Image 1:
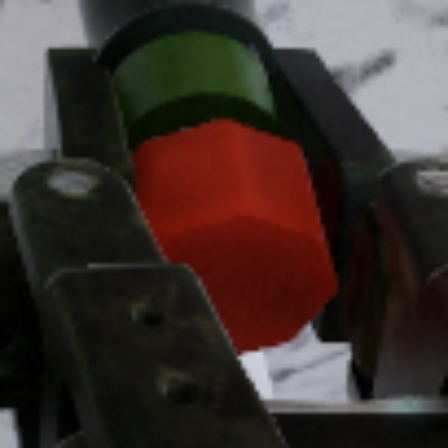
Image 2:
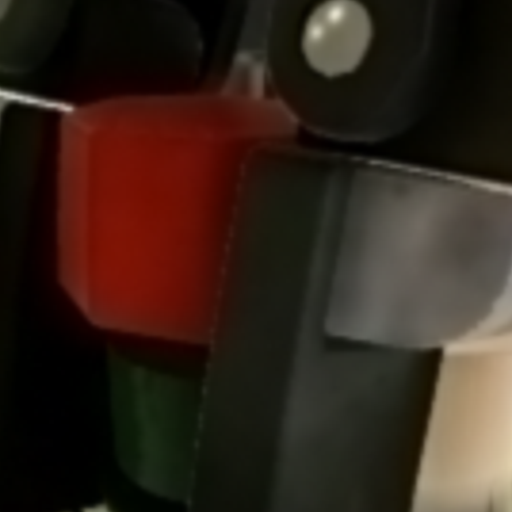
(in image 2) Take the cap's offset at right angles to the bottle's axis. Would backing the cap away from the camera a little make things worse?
No
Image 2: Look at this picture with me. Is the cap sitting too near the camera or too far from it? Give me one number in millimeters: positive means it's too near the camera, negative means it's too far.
+1.9 mm
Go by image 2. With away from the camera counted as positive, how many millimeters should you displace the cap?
1.9 mm
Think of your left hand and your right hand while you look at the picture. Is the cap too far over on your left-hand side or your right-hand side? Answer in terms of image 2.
It's too far over on the left-hand side.
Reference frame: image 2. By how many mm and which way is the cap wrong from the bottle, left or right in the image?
1.1 mm left
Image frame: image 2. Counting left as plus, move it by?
-1.1 mm
